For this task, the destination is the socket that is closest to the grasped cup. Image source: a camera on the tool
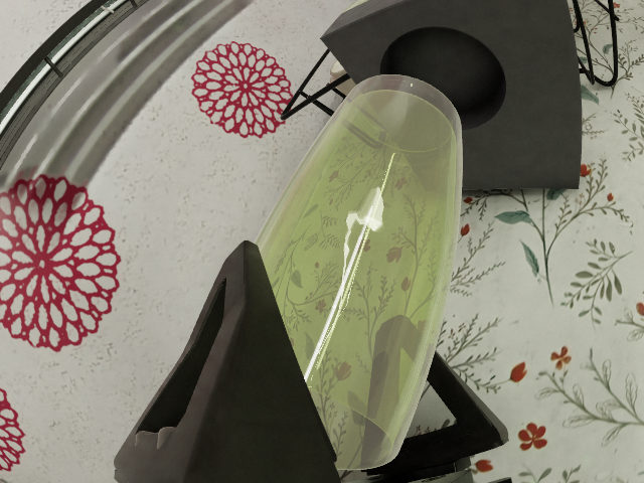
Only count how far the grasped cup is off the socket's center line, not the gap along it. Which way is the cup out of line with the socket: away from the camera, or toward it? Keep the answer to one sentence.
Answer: It is out of line away from the camera.
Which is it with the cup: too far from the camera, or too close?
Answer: Too far from the camera, 10.0 mm.
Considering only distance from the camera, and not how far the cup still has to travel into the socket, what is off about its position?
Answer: It is too far from the camera
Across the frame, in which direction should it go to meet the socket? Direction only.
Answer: right
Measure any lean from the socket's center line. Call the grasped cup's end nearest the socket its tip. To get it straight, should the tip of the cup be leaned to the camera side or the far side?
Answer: Lean it 4° to the far side.
